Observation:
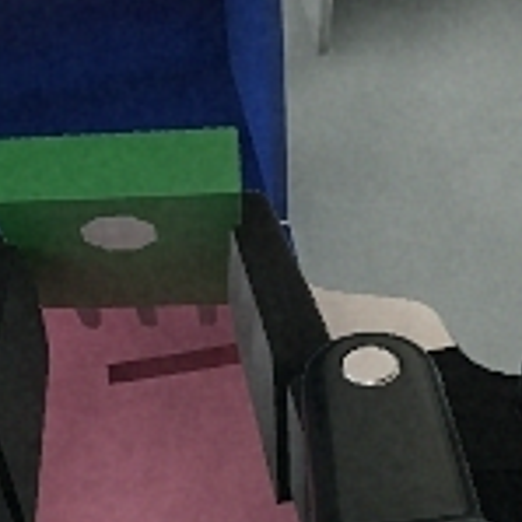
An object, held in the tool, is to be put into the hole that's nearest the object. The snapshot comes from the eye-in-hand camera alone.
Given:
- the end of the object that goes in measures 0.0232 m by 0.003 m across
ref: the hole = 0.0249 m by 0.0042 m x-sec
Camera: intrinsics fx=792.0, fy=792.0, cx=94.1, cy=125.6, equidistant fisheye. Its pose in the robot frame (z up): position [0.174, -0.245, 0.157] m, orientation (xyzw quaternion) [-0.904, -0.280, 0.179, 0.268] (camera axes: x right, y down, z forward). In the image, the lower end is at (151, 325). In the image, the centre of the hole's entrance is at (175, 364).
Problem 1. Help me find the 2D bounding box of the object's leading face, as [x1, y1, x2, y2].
[90, 318, 213, 331]

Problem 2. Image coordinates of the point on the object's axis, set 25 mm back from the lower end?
(136, 267)

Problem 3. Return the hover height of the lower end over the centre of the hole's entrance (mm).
6.8

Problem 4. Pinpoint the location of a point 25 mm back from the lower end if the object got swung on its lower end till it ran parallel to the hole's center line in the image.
(132, 263)

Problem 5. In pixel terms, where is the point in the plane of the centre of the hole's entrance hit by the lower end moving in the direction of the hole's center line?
(155, 338)

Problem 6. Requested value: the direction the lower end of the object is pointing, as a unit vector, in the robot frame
[-0.03, 0.01, -1.00]

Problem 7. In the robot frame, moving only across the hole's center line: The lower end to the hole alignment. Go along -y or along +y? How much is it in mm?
2.0 mm -y

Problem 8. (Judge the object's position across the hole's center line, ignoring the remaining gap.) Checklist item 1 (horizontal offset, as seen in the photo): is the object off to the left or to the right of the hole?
Left

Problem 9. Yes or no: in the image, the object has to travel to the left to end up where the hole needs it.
No

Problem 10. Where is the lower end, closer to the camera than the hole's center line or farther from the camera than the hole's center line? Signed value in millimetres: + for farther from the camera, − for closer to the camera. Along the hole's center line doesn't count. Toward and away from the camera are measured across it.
5.8

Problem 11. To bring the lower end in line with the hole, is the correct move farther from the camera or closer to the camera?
Closer

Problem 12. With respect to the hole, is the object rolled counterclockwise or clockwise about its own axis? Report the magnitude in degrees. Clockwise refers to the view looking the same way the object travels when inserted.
8° clockwise

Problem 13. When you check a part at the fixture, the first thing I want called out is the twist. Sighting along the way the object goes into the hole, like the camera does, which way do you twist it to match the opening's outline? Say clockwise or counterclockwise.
counterclockwise

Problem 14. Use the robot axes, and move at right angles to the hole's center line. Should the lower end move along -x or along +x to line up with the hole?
+x

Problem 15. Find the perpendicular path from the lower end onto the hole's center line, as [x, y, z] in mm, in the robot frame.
[5.9, -2.0, 0.0]

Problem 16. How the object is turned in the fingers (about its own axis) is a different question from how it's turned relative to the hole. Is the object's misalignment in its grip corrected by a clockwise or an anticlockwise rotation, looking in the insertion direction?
Anticlockwise

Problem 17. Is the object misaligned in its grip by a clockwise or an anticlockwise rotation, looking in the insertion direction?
Clockwise

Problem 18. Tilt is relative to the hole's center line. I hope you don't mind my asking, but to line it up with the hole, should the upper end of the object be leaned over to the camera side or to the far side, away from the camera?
Far side

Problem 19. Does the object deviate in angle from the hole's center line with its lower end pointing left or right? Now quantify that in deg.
1° left
